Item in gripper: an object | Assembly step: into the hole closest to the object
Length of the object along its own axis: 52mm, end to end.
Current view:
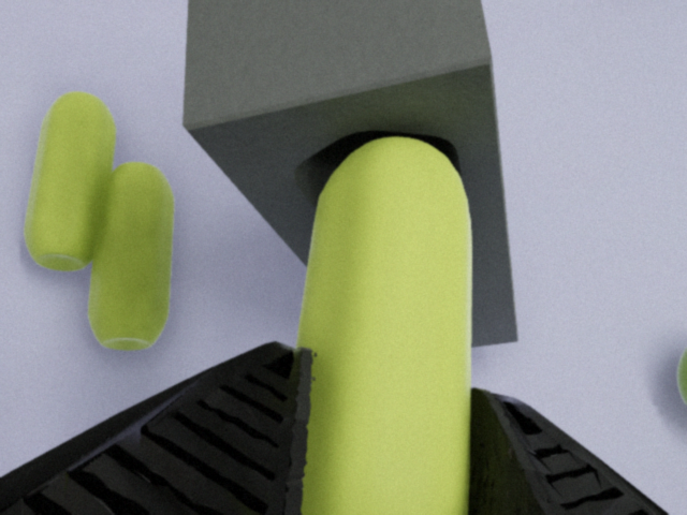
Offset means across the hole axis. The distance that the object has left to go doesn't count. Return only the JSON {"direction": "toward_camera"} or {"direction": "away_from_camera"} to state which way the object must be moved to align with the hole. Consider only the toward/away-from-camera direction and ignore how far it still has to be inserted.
{"direction": "away_from_camera"}
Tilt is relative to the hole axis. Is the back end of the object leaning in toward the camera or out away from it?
toward
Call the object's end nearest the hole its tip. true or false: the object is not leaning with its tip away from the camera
false
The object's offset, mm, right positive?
3.0 mm
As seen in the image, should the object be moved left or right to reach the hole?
Left
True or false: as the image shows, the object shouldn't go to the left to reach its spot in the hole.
False
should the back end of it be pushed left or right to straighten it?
right
